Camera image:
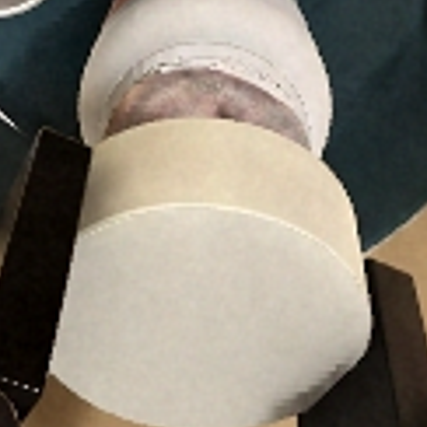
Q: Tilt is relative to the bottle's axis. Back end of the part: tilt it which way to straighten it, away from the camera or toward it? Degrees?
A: Toward the camera, 14°
